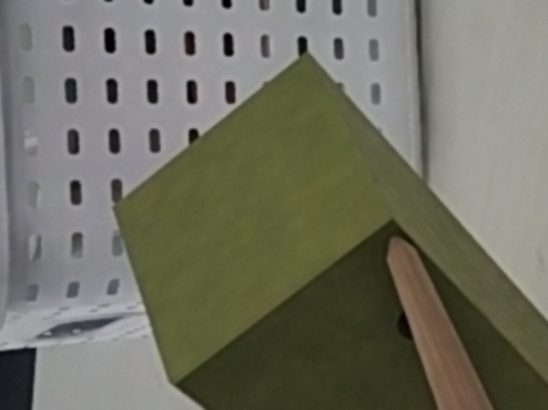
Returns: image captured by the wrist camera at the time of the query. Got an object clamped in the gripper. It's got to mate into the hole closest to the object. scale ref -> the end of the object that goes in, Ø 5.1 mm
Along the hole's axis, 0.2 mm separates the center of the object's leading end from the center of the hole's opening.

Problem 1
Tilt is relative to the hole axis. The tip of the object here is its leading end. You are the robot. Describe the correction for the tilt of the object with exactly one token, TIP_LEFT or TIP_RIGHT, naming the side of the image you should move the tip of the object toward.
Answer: TIP_LEFT
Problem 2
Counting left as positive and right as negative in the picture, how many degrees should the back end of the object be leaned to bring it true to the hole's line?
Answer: -3°
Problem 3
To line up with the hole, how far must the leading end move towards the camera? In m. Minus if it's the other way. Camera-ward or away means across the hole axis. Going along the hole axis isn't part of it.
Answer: -0.0137
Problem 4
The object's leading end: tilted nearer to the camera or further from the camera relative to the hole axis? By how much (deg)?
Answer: nearer, 1°
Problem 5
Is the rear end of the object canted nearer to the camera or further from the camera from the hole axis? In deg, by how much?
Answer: further, 1°
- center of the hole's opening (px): [419, 320]
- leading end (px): [395, 240]
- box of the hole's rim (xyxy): [397, 301, 442, 339]
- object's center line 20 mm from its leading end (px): [440, 349]
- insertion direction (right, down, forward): [-0.34, -0.70, 0.62]
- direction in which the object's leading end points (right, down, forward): [-0.30, -0.73, 0.61]
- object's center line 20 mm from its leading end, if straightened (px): [447, 344]
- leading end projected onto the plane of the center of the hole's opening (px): [394, 239]
